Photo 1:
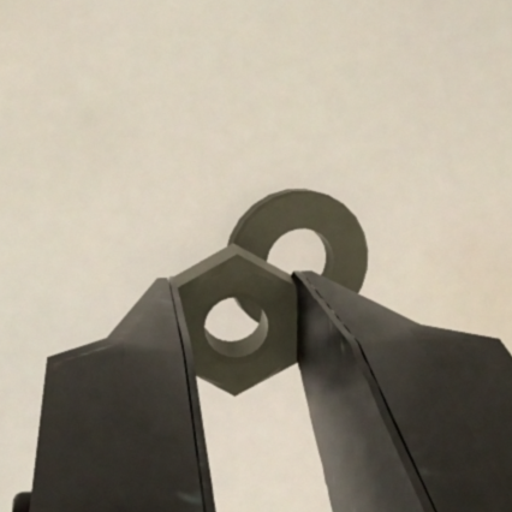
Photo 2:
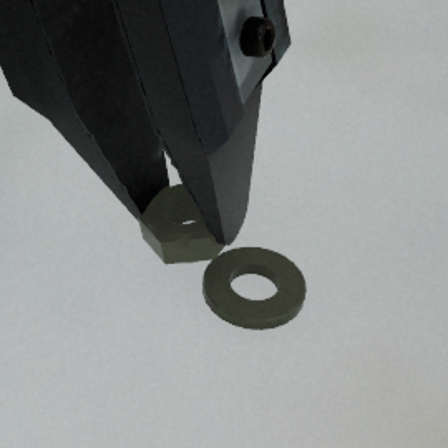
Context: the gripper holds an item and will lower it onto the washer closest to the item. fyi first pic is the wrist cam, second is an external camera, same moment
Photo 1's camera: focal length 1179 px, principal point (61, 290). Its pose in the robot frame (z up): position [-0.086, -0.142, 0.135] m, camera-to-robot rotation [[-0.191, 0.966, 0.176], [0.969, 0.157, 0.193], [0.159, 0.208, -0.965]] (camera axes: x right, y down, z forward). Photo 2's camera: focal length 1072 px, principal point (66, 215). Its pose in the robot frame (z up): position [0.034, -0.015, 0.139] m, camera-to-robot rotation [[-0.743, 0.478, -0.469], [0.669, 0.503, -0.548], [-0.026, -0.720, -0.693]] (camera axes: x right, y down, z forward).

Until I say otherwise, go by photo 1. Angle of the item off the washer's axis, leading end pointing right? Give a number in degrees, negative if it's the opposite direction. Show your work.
Leading end at (231, 311)
10 mm back along its center line: (240, 339)
If it were straight, that would be at (259, 332)
The difference has a component of 18.6 px left
At about 9.23 px/mm, that's 18.6 / 9.23 = 2.0 mm
Its rear end leans asin(2.0 / 10) = 12° that way, so its leading end points right
Answer: 12
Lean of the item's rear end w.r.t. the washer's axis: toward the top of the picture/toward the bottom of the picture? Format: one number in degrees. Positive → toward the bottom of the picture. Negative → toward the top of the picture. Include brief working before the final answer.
Leading end at (231, 311)
10 mm back along its center line: (240, 339)
If it were straight, that would be at (259, 332)
The difference has a component of 6.4 px toward the bottom of the picture
At about 9.3 px/mm, that's 6.4 / 9.3 = 0.7 mm
Its rear end leans asin(0.7 / 10) = 4° that way, so its leading end points toward the top of the picture
Answer: 4
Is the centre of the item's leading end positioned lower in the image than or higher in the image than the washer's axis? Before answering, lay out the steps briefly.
Leading end at (231, 311), washer at (300, 263)
Gap along the axis ≈ 7.6 mm
Pushed straight on, it lands at (212, 296)
Its miss has a component of 30.5 px toward the bottom of the picture
Scale that way ≈ 8.23 px/mm
Offset = 30.5 / 8.23 = 3.7 mm
Answer: Lower
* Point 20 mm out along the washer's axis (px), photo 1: (369, 299)
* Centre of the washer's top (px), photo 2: (254, 281)
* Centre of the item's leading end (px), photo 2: (191, 236)
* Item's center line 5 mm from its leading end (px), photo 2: (186, 214)
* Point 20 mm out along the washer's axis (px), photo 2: (266, 195)
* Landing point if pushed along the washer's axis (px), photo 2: (188, 267)
